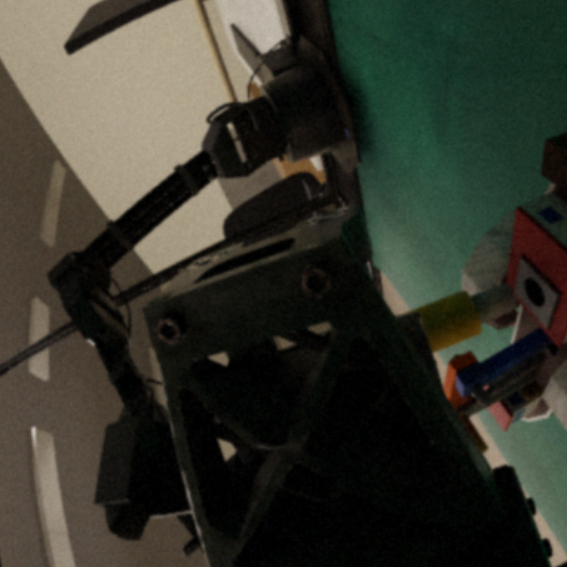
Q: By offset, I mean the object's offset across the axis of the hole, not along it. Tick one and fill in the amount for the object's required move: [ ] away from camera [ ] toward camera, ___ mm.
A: Toward camera, 10 mm
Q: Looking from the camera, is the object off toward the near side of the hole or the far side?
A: Far side
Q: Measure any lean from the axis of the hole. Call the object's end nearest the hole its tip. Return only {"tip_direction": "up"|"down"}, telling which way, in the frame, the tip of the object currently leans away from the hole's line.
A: {"tip_direction": "down"}
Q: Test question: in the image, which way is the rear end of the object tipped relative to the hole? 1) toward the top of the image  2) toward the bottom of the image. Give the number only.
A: 1
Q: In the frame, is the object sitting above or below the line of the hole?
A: Above
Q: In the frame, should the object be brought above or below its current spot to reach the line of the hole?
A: Below
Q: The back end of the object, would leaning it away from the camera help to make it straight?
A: No
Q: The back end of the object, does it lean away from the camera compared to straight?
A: Yes
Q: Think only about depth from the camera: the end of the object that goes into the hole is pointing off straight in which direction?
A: Toward the camera
